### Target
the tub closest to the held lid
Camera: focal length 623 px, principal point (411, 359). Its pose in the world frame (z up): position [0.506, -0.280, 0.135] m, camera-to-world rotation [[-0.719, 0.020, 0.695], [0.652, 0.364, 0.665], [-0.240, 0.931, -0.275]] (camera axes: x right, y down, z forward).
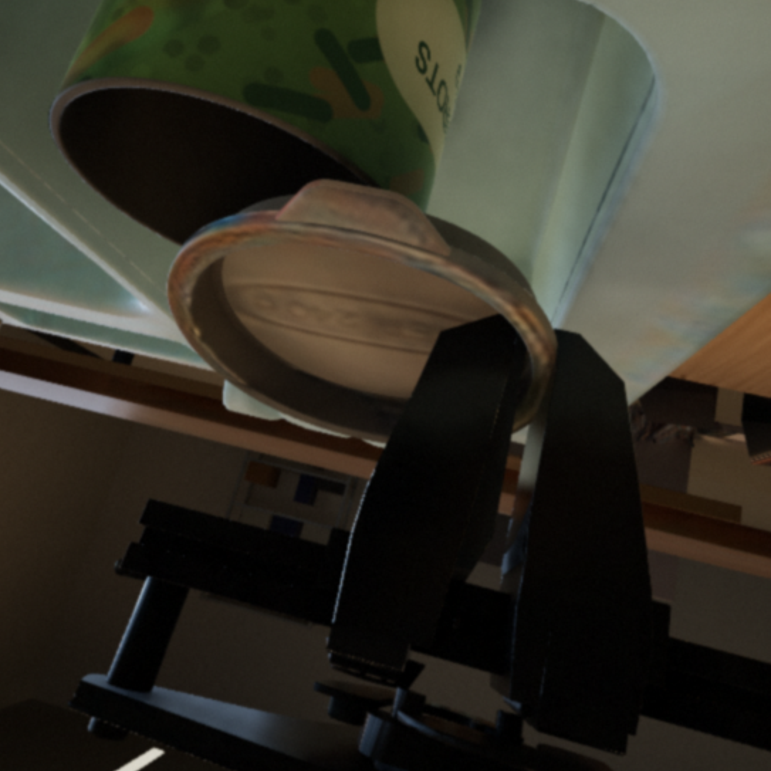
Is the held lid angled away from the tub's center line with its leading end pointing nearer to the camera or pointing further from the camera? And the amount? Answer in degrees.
15 degrees further
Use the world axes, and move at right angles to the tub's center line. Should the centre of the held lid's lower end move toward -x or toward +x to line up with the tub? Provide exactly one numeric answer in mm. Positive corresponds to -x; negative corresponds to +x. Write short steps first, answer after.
Move to the right ≈ -26.6 mm, along [-0.52, 0.85, 0.00]
Move further from the camera ≈ 3.5 mm, along [0.85, 0.52, 0.00]
x: -26.6 × -0.52 + 3.5 × 0.85 = 16.8 mm
Answer: -16.8
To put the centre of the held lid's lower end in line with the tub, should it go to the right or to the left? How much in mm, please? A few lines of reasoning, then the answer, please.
Leading end at (373, 312), tub at (241, 210)
Gap along the axis ≈ 11.4 mm
Pushed straight in, it lands at (389, 254)
Its miss has a component of 154.3 px to the right
Scale that way ≈ 5.8 px/mm
Offset = 154.3 / 5.8 = 26.6 mm
Answer: 26.6 mm left
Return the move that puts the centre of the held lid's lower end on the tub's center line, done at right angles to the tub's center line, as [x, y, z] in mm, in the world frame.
[16.9, -20.9, 0.0]
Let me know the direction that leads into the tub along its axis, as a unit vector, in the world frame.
[0.00, 0.00, -1.00]
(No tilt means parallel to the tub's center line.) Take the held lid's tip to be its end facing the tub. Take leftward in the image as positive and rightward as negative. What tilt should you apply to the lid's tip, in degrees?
3°
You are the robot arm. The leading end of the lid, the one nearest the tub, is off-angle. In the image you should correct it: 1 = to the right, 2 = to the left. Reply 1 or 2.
2
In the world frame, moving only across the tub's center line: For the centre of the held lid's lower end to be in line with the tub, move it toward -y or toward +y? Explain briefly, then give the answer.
Move to the right ≈ -26.6 mm, along [-0.52, 0.85, 0.00]
Move further from the camera ≈ 3.5 mm, along [0.85, 0.52, 0.00]
y: -26.6 × 0.85 + 3.5 × 0.52 = -20.8 mm
Answer: -y
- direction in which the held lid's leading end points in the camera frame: [0.21, -0.83, 0.52]
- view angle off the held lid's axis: 55 degrees
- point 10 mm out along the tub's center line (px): (223, 261)
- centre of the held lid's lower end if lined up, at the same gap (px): (220, 269)
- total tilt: 15 degrees
